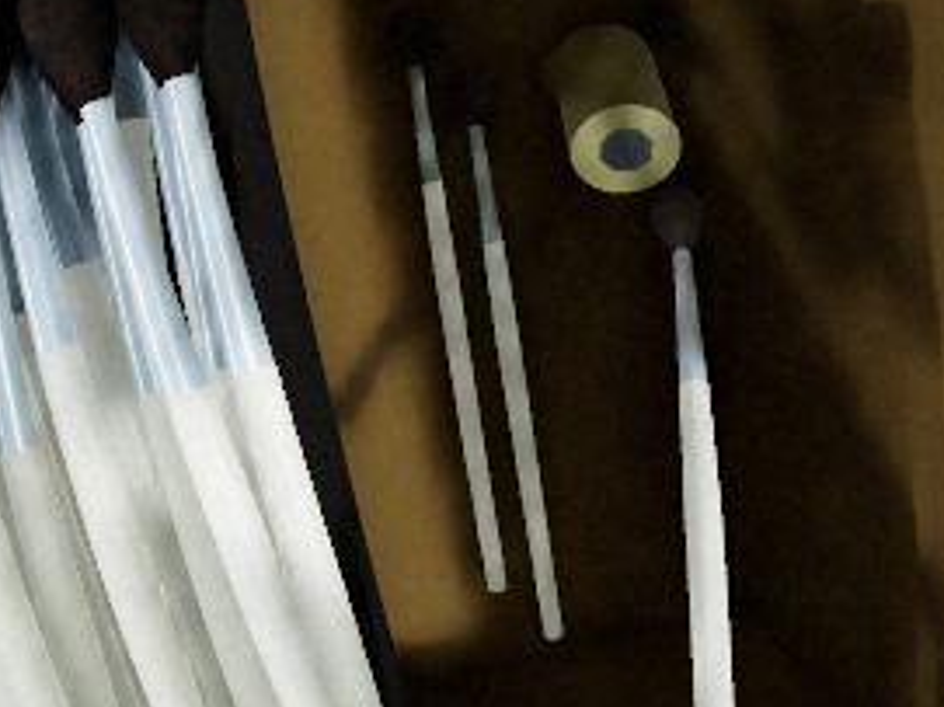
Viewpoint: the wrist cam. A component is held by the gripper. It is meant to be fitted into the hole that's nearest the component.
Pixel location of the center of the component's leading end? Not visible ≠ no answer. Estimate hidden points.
[676, 194]

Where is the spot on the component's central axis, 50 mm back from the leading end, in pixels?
[690, 356]

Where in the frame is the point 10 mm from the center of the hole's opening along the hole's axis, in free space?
[631, 170]

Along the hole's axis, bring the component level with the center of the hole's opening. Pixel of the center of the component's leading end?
[660, 144]

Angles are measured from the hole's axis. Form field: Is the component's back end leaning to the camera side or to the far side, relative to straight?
The back end leans 8° to the far side.

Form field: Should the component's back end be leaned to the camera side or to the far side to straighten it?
The back end should be leaned 8° to the camera side.
